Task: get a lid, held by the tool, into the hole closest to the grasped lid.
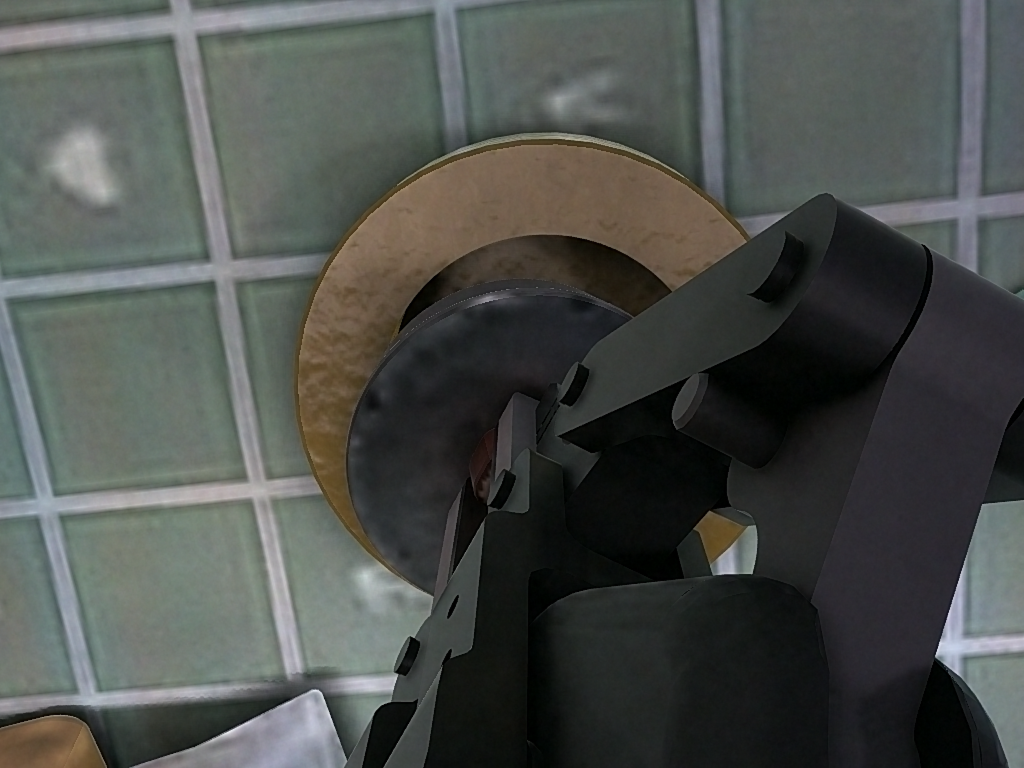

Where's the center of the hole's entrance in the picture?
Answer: (544, 398)
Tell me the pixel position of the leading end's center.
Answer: (514, 421)
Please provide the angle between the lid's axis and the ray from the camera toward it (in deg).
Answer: 27°
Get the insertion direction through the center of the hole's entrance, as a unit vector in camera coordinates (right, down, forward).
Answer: [0.03, -0.28, 0.96]
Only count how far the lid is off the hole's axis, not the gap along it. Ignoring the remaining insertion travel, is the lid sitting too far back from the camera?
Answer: Yes.
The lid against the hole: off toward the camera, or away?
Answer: away
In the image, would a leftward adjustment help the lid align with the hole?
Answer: No
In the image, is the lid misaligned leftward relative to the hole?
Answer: Yes
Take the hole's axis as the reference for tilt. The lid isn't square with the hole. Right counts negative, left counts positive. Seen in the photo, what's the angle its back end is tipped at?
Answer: -9°
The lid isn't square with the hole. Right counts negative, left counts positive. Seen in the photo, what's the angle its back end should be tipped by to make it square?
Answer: 9°
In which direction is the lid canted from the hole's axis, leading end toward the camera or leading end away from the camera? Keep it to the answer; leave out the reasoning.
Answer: Toward
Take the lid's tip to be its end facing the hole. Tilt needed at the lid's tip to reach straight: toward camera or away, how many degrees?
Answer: Away, 7°
